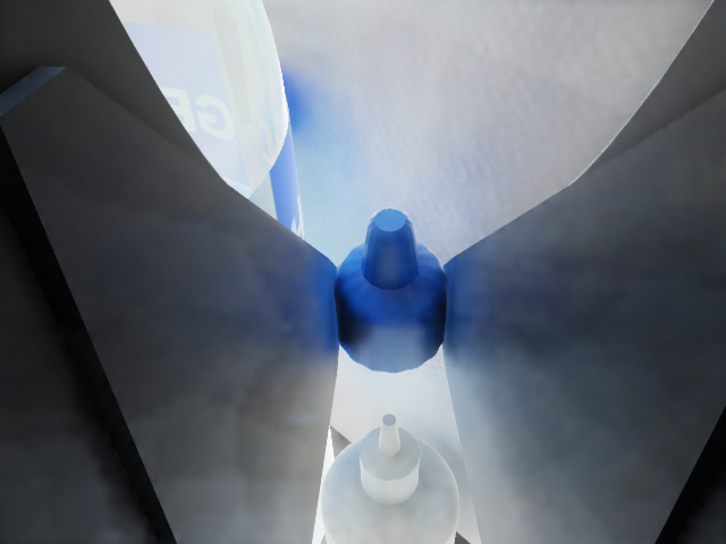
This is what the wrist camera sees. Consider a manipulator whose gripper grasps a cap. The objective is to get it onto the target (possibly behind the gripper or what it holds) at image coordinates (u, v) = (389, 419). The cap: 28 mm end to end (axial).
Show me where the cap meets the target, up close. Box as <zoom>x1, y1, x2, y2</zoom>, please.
<zoom>160, 100, 520, 460</zoom>
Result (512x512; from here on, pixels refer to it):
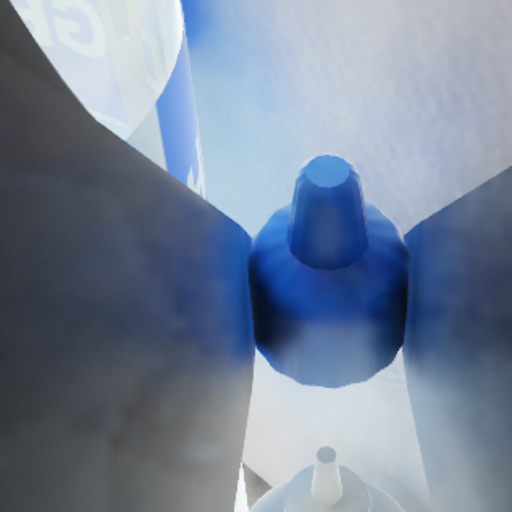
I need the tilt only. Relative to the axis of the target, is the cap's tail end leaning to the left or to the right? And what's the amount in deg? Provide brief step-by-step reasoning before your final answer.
Leading end at [328, 317]
20 mm back along its center line: [328, 219]
If it were straight, that would be at [328, 199]
The difference has a component of 0.8 px to the left
At about 9.19 px/mm, that's 0.8 / 9.19 = 0.1 mm
Its tail end leans asin(0.1 / 20) = 0° that way
Answer: 0°
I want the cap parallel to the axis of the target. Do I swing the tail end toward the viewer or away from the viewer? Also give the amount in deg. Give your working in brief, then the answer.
If it were straight, the cap would be seen about 41° from end-on
It's seen about 32° from end-on
Its tail end leans 41 - 32 = 9° toward the viewer, so its leading end points away from the viewer
Answer: away, 9°
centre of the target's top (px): [326, 454]
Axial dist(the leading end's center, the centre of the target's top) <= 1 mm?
no
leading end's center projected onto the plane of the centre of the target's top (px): [329, 453]
